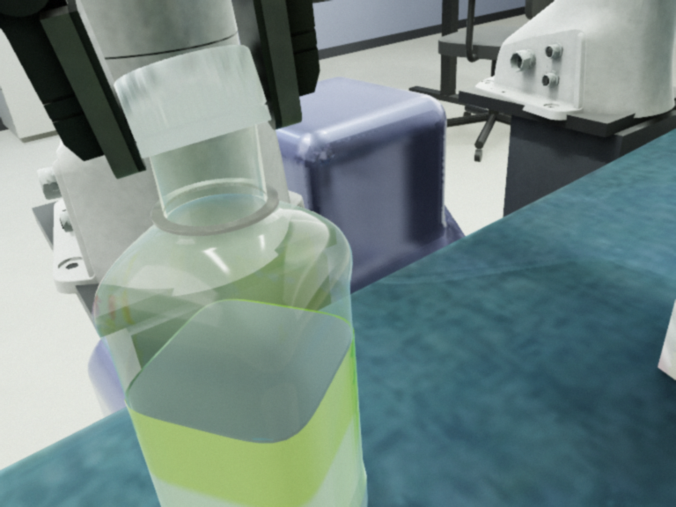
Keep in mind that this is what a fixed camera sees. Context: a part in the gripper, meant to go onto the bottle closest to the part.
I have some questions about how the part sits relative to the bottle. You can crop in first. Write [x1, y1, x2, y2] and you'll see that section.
[110, 20, 400, 310]
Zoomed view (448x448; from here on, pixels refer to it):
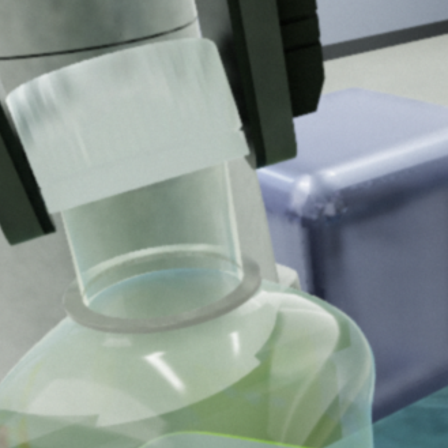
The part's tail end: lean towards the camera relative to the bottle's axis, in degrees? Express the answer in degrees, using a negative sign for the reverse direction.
-17.1
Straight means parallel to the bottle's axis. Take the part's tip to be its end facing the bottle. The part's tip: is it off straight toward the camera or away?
Toward, by 17.1°.
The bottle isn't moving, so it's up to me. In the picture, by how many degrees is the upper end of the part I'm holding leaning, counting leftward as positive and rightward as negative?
8.4°
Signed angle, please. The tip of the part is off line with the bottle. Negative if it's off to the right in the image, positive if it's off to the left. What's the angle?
-8.4°
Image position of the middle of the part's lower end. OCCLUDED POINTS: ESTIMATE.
(150, 183)
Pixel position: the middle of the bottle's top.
(163, 281)
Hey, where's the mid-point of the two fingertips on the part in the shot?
(134, 138)
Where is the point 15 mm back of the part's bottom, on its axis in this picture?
(116, 85)
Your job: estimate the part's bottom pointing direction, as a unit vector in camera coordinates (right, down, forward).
[0.28, 0.93, 0.25]
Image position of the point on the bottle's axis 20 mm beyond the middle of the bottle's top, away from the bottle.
(140, 160)
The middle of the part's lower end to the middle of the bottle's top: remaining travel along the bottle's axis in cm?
1.63 cm
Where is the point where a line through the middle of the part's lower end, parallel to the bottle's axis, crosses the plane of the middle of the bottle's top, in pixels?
(168, 280)
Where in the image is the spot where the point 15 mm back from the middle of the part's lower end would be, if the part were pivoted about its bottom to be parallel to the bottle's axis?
(131, 83)
